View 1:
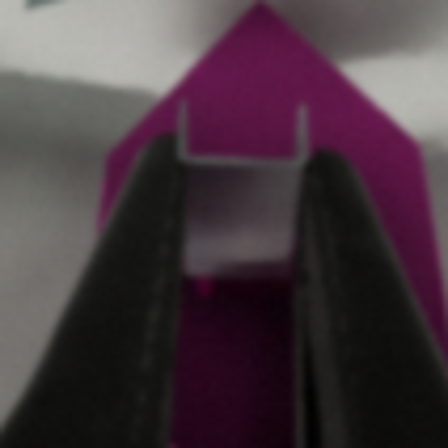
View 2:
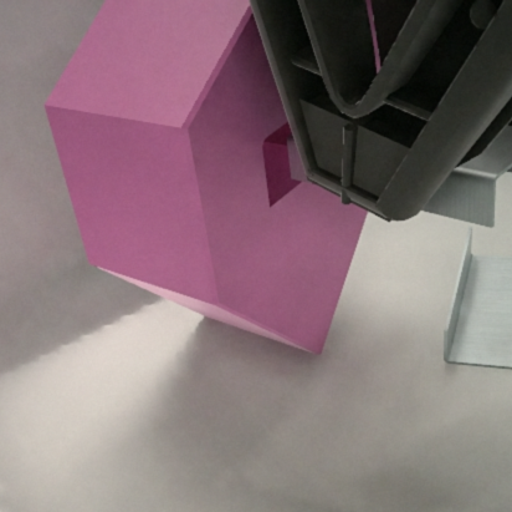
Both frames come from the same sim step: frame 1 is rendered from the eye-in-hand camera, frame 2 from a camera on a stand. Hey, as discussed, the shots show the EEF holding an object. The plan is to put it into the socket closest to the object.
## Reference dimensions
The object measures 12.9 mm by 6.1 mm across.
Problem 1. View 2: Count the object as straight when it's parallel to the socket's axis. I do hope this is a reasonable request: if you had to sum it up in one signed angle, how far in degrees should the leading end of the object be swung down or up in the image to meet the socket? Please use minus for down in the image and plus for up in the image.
-2°
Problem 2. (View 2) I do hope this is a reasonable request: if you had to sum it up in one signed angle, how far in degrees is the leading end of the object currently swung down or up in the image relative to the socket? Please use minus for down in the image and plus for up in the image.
+2°
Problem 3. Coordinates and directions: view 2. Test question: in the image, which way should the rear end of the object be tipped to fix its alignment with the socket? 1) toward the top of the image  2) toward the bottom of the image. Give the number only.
1
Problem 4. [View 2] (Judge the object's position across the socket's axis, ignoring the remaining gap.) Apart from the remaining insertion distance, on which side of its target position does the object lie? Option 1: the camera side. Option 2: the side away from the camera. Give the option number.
2
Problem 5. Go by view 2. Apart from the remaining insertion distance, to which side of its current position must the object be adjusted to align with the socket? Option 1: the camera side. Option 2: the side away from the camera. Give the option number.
1
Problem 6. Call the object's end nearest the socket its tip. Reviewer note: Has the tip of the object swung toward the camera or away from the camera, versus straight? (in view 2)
The tip has swung 5° away from the camera.
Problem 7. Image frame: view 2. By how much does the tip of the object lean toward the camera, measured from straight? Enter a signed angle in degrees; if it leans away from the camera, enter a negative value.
-5°
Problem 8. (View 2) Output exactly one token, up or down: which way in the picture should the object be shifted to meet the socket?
down
